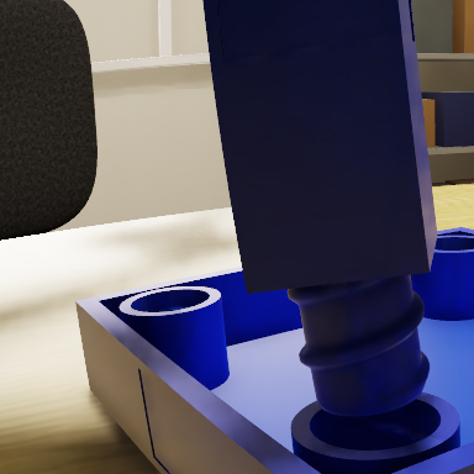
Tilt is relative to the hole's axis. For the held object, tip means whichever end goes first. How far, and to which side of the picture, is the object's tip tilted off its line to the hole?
6° to the right
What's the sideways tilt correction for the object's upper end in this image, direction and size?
Right, 6°
